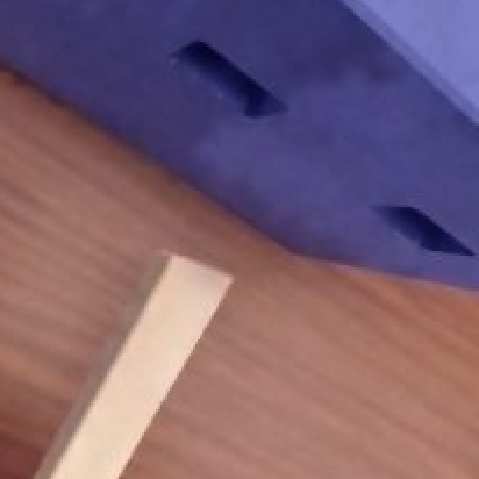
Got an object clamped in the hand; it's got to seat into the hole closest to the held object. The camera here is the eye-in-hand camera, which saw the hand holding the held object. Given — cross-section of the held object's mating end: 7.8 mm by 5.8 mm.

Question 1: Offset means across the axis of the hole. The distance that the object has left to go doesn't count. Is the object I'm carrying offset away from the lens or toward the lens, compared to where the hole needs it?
It's offset toward the lens.
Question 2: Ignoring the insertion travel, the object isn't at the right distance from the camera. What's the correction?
Move it farther from the camera.
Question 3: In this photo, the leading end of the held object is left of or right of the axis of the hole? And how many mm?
Right, 6.5 mm
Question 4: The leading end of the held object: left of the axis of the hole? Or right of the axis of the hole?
Right
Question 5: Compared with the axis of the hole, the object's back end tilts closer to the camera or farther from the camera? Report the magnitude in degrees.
Closer, 1.8°
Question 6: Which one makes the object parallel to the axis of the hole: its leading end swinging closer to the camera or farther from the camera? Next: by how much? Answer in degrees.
Closer, 1.8°
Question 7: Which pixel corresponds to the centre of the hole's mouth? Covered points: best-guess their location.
(227, 83)
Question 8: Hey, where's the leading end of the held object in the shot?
(199, 257)
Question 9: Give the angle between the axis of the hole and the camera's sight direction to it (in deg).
72.2°
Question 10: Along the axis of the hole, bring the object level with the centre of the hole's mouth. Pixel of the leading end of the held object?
(287, 97)
